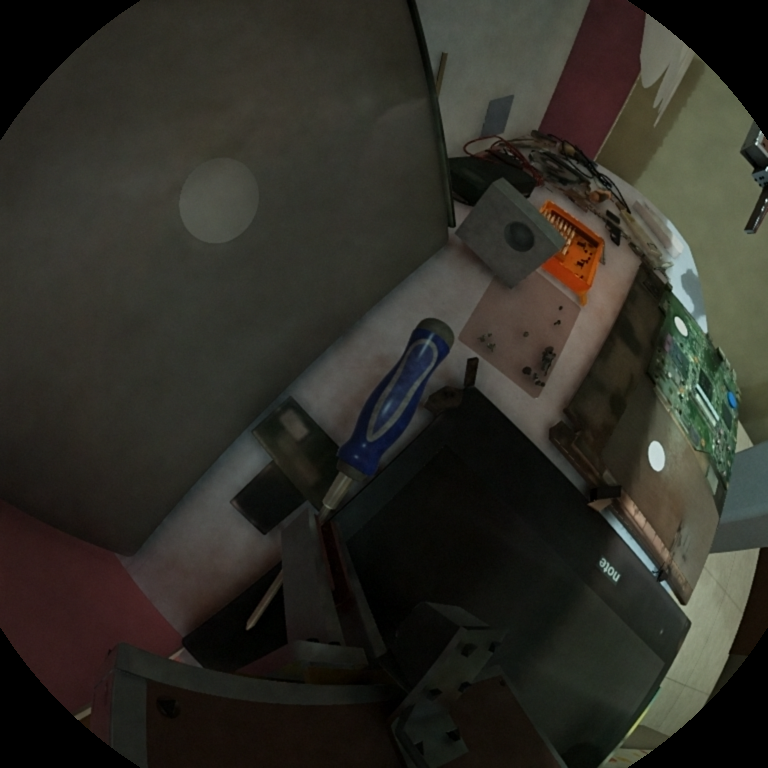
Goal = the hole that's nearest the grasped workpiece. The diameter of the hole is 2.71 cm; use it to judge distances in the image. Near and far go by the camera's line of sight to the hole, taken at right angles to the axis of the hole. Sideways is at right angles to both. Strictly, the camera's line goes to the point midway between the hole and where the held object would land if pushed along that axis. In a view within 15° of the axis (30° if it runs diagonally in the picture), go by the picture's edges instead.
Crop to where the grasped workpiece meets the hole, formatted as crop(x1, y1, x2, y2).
crop(290, 150, 640, 500)
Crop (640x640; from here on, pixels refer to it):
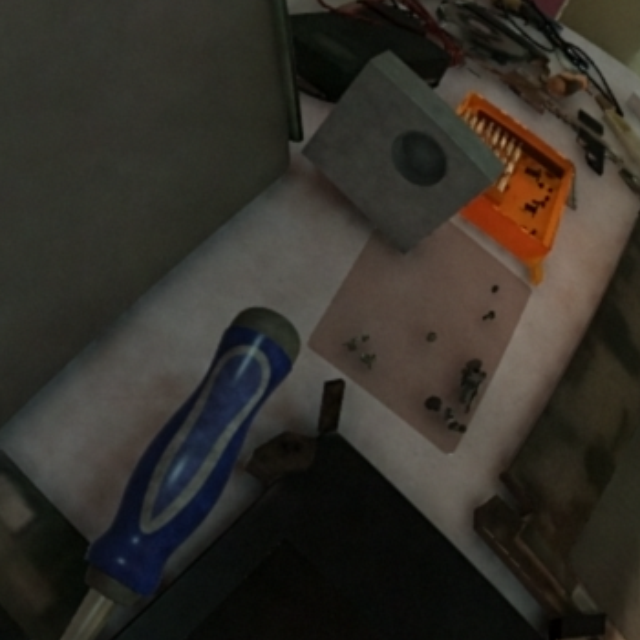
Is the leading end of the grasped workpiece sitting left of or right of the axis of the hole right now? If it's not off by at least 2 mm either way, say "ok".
right
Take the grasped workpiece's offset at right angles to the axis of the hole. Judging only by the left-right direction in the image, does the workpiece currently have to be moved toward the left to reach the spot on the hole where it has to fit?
Yes
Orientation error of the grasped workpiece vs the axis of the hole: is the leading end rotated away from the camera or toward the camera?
toward
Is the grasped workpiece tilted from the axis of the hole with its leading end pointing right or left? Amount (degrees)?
left, 12°
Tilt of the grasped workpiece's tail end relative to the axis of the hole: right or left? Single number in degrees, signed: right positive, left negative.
12
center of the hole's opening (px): (418, 158)
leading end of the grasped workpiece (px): (275, 321)
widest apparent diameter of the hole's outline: 62 px
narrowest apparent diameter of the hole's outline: 49 px
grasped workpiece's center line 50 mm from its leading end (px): (191, 457)
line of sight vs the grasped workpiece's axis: 60°
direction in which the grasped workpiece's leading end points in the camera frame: [0.52, -0.81, 0.26]
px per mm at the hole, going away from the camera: 1.8
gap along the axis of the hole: 122.9 mm
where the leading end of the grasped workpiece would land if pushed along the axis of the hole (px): (428, 166)
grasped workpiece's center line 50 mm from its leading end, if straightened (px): (167, 430)
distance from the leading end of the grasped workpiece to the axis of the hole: 5.6 mm
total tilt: 13°
